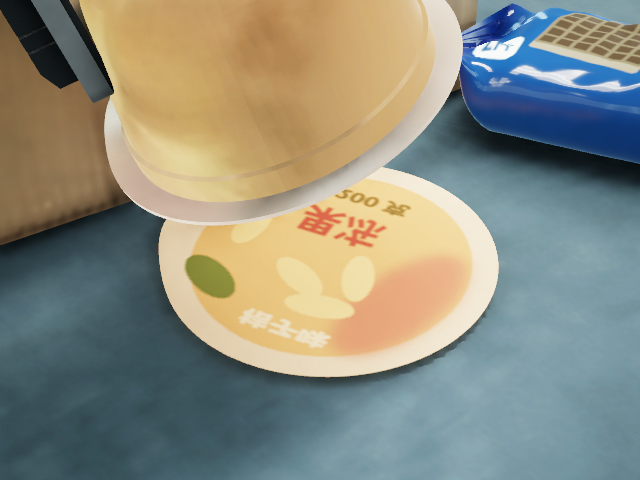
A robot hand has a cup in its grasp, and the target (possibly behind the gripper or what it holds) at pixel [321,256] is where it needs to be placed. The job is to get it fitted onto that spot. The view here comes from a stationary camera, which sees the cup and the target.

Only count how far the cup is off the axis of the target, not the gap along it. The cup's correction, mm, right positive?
10 mm
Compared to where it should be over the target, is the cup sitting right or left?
left
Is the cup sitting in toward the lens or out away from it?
in
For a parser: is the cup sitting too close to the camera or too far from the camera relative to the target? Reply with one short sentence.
It is too close to the camera.
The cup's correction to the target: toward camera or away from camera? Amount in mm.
Away from camera, 2 mm.
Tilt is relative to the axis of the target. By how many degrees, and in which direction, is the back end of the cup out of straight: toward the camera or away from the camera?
5°, toward the camera
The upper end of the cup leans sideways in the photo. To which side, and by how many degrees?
Left, 18°
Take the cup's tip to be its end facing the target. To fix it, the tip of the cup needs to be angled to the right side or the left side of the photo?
It needs to be angled to the left side.
